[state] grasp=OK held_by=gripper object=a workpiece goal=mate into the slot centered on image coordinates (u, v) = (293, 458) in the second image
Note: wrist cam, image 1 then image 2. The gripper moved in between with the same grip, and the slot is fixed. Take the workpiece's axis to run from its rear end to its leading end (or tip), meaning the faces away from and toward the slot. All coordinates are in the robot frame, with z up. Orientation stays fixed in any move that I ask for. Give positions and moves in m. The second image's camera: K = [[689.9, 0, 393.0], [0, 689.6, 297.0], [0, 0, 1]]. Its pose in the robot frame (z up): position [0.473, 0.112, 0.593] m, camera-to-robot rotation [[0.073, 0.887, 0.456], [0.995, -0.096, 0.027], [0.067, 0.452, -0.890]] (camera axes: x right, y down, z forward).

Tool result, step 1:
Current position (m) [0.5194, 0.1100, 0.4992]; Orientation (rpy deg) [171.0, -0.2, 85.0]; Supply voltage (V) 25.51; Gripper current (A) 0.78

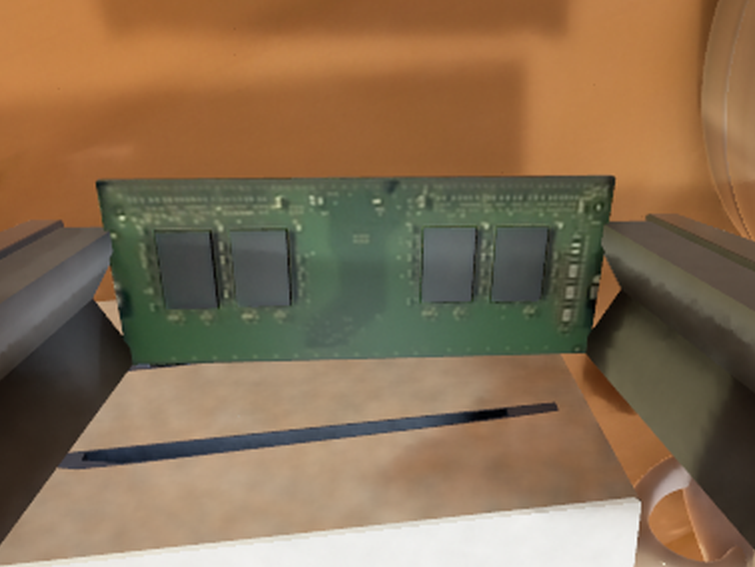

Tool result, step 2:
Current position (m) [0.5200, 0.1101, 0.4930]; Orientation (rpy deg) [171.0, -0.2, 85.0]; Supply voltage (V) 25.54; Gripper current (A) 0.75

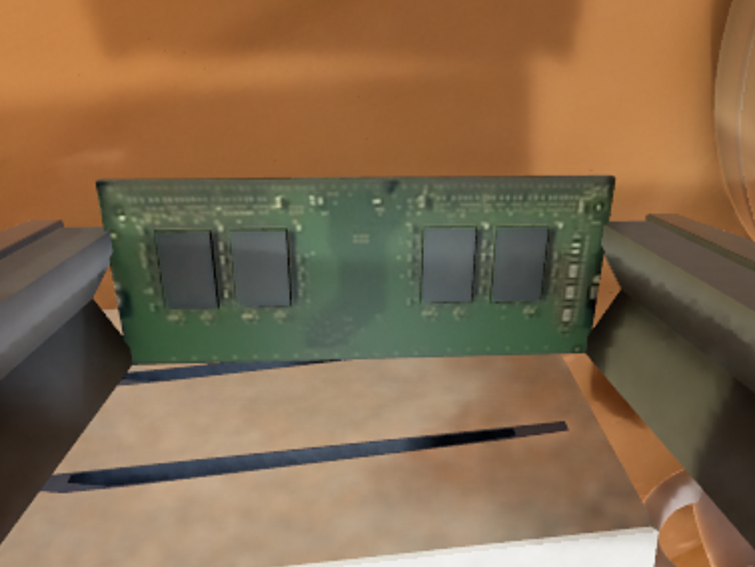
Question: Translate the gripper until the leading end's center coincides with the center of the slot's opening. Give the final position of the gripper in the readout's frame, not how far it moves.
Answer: [0.5368, 0.0971, 0.4947]

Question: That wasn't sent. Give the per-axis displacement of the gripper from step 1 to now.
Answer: [0.0006, 0.0001, -0.0062]

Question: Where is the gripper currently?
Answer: [0.5200, 0.1101, 0.4930]

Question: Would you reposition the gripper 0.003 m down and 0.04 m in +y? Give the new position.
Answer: [0.5200, 0.1501, 0.4900]
